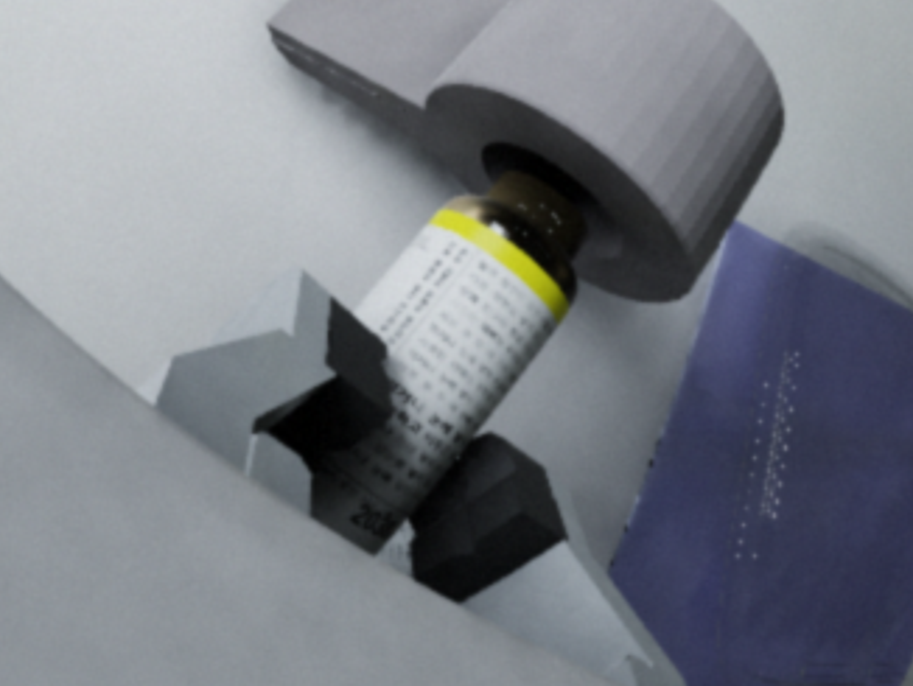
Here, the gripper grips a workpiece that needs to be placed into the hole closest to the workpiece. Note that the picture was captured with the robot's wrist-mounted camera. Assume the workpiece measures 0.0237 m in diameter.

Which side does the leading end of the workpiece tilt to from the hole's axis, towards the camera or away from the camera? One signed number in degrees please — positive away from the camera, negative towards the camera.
-1

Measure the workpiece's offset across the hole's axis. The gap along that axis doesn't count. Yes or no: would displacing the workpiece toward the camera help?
No

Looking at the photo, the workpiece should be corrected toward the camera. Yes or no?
No

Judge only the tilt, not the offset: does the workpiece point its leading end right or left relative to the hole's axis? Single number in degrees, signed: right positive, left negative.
0
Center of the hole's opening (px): [549, 202]
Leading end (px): [545, 207]
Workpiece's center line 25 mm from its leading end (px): [440, 340]
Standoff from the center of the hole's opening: 3 mm
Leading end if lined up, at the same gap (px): [538, 217]
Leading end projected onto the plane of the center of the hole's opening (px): [556, 192]
